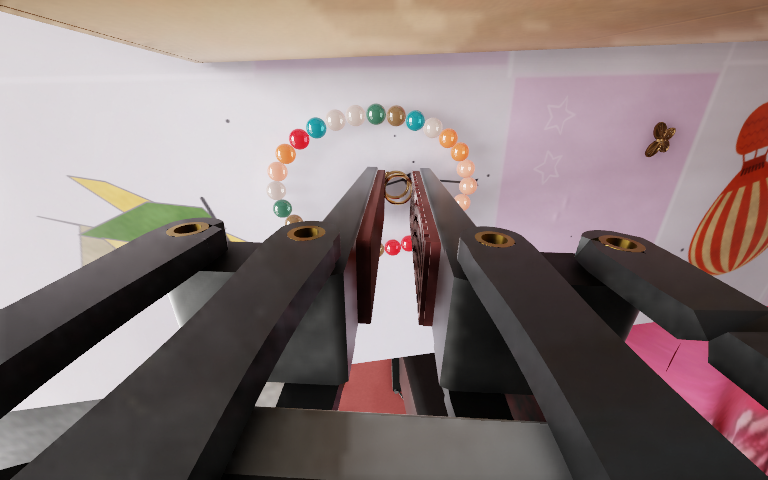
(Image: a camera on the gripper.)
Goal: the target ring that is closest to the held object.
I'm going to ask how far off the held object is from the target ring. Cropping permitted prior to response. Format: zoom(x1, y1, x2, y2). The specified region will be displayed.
zoom(350, 120, 450, 220)
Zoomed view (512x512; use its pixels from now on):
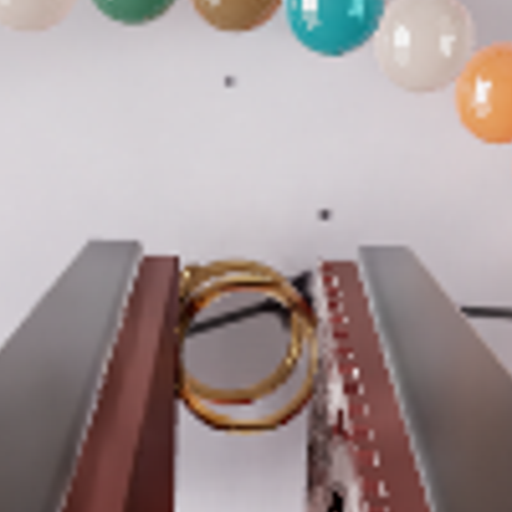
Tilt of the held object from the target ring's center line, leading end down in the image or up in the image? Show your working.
Leading end at [249, 353]
10 mm back along its center line: [250, 361]
If it were straight, that would be at [274, 387]
The difference has a component of 26.1 px up in the image
At about 13.13 px/mm, that's 26.1 / 13.13 = 2.0 mm
Its tail end leans asin(2.0 / 10) = 12° that way, so its leading end points down in the image
=> Down
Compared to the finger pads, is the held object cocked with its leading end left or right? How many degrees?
Hard to tell from this view: somewhere between 15° left and 25° right. A closer look or another angle would help.
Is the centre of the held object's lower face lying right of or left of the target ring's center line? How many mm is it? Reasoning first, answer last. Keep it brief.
Leading end at [249, 353], target ring at [232, 332]
Gap along the axis ≈ 6.8 mm
Pushed straight on, it lands at [235, 332]
Its miss has a component of 2.5 px right
Scale that way ≈ 11.68 px/mm
Offset = 2.5 / 11.68 = 0.2 mm
=> 0.2 mm right
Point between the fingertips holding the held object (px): [243, 392]
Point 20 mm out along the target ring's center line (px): [279, 399]
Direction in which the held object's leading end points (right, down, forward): [0.04, -0.23, 0.97]
